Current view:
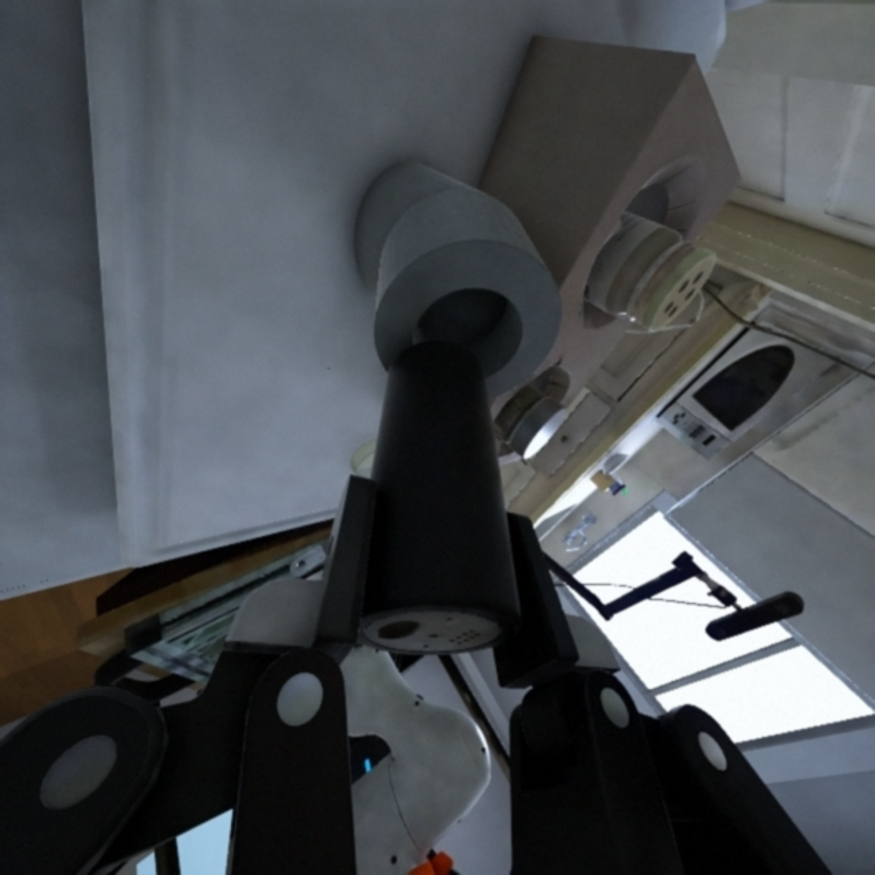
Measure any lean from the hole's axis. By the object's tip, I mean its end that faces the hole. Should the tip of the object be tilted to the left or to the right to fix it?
The tip should be tilted to the left.

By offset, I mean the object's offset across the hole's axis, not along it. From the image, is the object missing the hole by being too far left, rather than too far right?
Yes

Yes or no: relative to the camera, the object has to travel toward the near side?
Yes

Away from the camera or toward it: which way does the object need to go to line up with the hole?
toward

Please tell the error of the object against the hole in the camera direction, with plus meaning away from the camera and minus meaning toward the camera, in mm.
+15.4 mm

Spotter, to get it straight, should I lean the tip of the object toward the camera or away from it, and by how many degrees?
Toward the camera, 8.7°

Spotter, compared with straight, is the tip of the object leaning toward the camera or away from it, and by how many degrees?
Away from the camera, 8.7°
